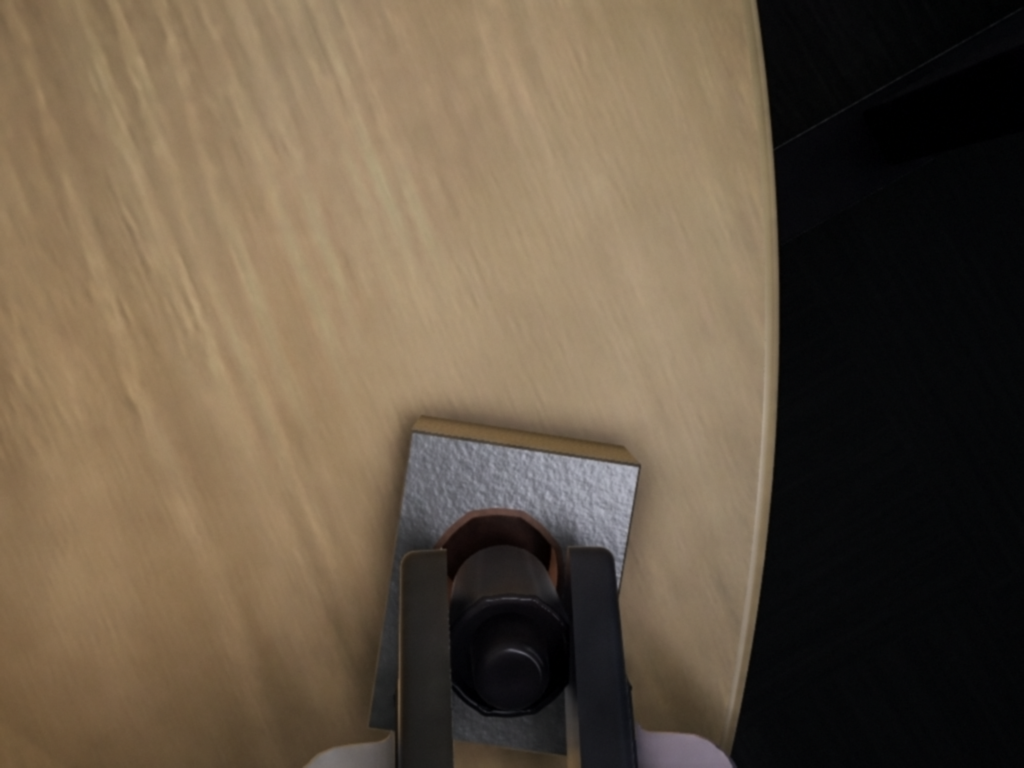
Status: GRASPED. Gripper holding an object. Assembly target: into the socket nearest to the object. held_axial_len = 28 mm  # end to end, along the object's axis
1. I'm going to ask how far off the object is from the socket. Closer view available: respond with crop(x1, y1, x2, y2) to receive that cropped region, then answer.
crop(330, 430, 630, 730)
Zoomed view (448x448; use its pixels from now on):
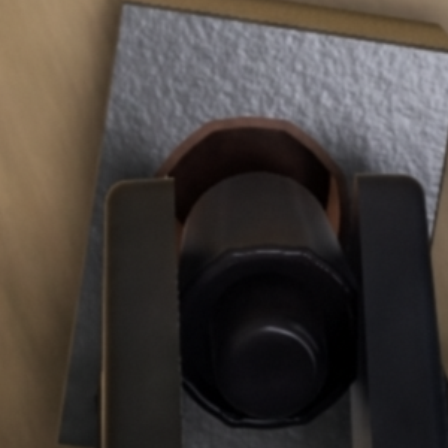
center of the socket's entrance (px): (249,215)
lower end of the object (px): (256,241)
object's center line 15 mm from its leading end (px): (263,304)
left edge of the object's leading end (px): (181,244)
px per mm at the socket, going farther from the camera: 8.8
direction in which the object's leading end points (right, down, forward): [-0.06, -0.19, 0.98]
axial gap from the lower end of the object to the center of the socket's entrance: 0.8 cm
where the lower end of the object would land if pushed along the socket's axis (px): (256,219)
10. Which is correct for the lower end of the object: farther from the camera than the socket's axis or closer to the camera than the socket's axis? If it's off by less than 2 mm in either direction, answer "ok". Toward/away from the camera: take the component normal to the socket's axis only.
ok
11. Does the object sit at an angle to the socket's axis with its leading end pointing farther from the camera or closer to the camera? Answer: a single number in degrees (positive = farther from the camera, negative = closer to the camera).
-7
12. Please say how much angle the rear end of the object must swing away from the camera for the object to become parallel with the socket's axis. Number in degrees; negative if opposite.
-7
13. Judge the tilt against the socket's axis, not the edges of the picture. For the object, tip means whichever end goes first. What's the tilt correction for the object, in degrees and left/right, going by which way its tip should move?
2° right
